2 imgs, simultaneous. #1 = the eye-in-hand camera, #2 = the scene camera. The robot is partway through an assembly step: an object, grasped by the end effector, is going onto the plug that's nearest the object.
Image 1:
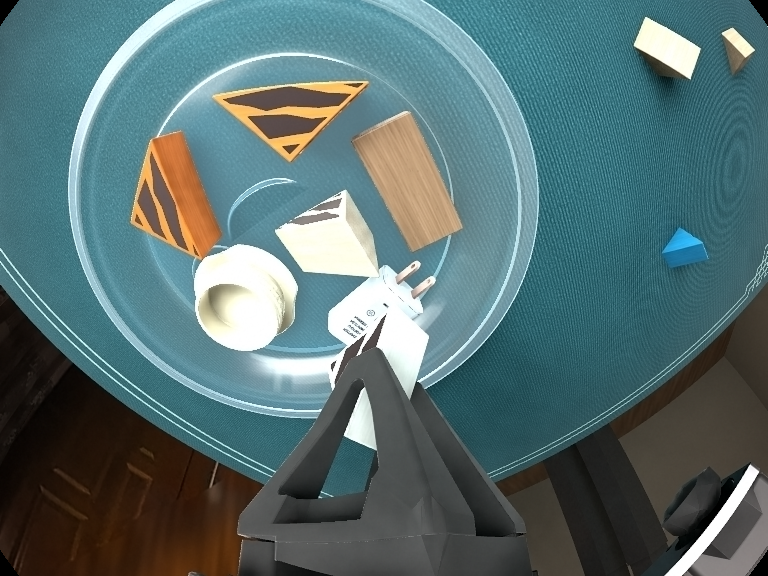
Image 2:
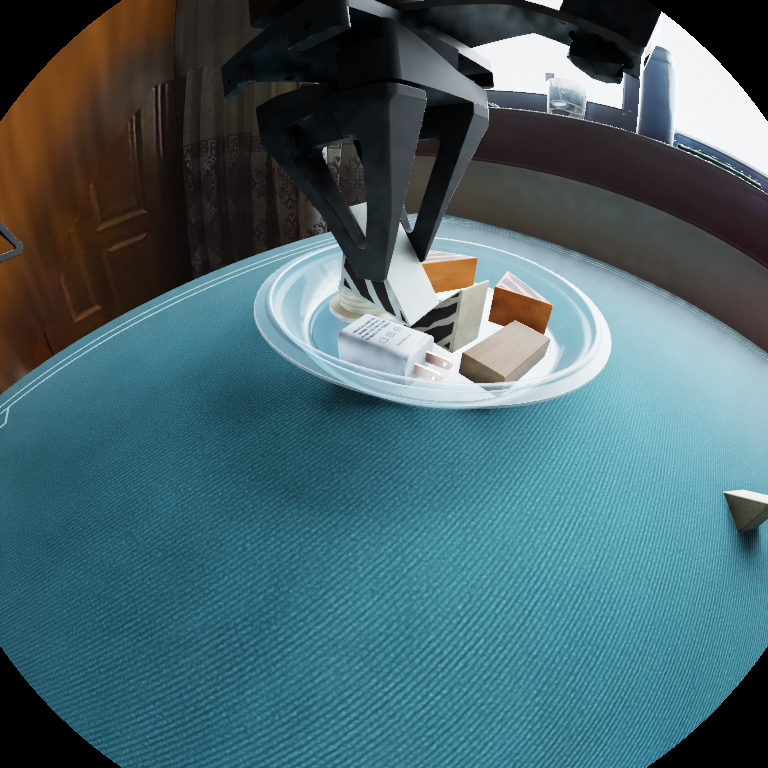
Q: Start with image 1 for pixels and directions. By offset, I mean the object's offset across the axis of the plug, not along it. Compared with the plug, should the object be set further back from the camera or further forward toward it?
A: Further back
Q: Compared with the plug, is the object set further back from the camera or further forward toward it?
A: Further forward
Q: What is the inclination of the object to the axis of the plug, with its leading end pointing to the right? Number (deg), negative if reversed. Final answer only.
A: -12
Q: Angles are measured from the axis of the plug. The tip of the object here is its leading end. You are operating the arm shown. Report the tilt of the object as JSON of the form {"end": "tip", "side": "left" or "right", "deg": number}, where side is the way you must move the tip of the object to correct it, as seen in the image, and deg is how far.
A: {"end": "tip", "side": "right", "deg": 12}
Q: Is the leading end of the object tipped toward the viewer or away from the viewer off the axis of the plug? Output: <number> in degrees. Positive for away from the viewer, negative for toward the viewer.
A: 5
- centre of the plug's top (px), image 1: x=375, y=323
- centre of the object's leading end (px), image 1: x=378, y=350
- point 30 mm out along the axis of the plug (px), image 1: x=380, y=366
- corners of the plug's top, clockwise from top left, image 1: x=328, y=333, x=390, y=283, x=423, y=313, x=363, y=357
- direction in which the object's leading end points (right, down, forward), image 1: [-0.29, -0.43, 0.86]
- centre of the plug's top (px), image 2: x=385, y=332
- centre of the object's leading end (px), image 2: x=389, y=294
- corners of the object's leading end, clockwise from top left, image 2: x=339, y=287, x=374, y=268, x=439, y=303, x=409, y=328
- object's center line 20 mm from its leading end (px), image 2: x=397, y=259
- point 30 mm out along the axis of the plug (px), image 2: x=386, y=278
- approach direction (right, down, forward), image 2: [-0.01, 0.76, 0.65]
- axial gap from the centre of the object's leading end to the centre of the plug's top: 21 mm
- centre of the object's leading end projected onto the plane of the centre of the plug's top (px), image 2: x=389, y=332
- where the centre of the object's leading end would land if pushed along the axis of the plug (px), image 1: x=375, y=321
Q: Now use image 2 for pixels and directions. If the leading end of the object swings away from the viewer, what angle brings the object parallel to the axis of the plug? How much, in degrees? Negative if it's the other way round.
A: -10
